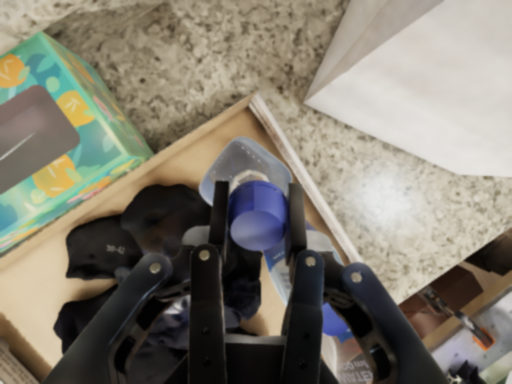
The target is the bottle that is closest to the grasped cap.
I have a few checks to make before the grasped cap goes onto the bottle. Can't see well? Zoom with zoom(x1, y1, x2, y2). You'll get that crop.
zoom(210, 160, 320, 270)
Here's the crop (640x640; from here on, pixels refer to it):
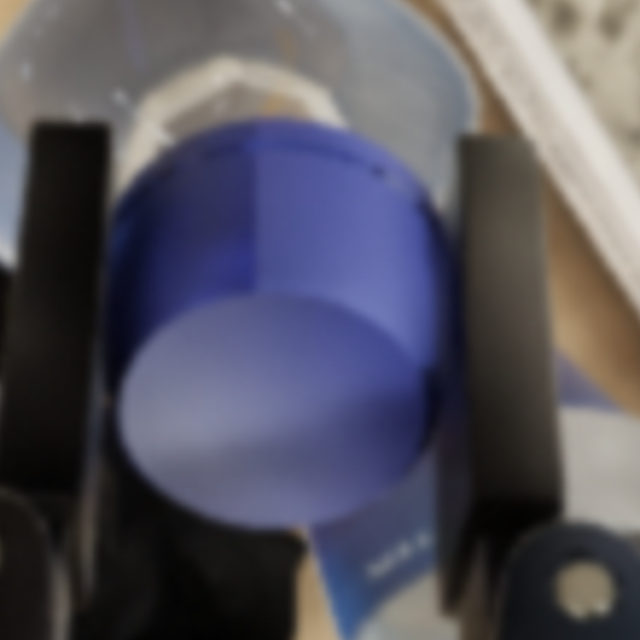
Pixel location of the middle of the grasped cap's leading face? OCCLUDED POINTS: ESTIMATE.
(276, 260)
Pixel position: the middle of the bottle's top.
(250, 191)
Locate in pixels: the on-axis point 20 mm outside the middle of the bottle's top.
(273, 220)
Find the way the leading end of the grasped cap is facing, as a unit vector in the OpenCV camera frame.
[0.01, -0.55, 0.83]
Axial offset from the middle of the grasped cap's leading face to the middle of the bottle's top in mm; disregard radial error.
Can't tell exactly when looking along the axis: probably 14 to 34 mm. A look from the side would help.
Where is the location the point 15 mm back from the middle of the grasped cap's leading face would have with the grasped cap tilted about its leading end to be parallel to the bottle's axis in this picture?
(298, 291)
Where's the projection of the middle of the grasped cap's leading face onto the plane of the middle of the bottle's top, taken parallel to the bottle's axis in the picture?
(245, 217)
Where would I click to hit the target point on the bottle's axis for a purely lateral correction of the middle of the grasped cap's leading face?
(282, 230)
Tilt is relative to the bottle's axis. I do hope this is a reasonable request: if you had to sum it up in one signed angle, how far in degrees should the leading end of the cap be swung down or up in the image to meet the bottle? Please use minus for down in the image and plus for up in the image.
-26°
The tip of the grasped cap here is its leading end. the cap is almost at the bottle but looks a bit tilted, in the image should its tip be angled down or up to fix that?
its tip should be angled down.
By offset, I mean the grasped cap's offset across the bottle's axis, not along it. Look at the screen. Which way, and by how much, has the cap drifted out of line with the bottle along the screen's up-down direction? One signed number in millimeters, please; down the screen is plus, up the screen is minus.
+3 mm
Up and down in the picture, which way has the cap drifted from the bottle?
Down
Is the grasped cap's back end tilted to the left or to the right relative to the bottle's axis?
Left
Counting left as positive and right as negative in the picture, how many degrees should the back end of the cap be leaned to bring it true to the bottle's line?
-7°
